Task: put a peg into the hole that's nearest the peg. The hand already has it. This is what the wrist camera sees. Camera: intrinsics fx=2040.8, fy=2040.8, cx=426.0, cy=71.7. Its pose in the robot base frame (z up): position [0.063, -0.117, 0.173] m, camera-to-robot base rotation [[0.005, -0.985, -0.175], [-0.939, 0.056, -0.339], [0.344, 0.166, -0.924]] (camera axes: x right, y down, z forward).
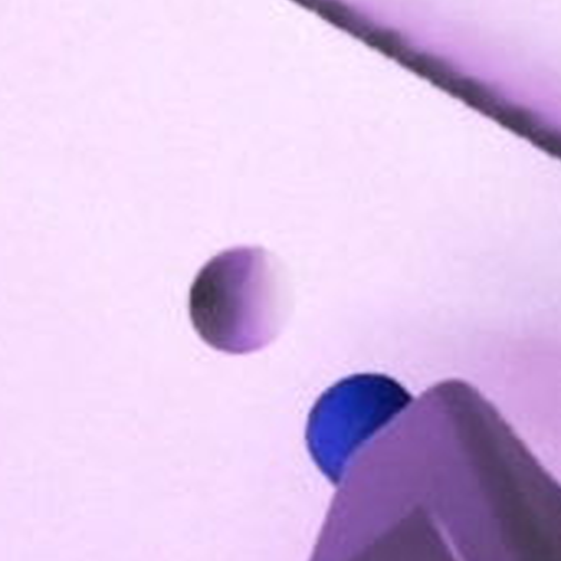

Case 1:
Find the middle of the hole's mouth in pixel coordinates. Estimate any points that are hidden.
[244, 299]
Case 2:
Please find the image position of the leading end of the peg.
[358, 425]
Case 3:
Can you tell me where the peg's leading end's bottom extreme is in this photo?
[358, 480]
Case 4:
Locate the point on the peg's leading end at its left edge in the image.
[302, 431]
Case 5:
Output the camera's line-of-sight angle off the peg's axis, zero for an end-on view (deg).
27
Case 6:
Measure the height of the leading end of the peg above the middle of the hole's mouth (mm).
26.3
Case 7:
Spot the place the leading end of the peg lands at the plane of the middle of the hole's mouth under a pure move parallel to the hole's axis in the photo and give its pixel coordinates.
[256, 319]
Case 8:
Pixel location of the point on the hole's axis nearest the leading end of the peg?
[345, 403]
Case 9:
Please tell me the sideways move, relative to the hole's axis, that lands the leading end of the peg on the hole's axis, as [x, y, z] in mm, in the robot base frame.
[1.7, 1.0, 0.0]
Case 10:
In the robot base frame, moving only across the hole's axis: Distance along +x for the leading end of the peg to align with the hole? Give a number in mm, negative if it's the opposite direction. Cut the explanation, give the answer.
1.7
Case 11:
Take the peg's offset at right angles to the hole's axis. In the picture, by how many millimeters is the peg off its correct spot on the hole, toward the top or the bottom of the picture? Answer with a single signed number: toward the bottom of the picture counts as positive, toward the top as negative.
+1.7 mm
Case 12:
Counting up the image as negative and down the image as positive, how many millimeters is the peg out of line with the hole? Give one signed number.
+1.7 mm
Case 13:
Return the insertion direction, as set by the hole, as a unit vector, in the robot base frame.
[0.00, 0.00, -1.00]
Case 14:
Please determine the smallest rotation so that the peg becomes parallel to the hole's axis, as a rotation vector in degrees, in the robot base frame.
[0, 0, 0]
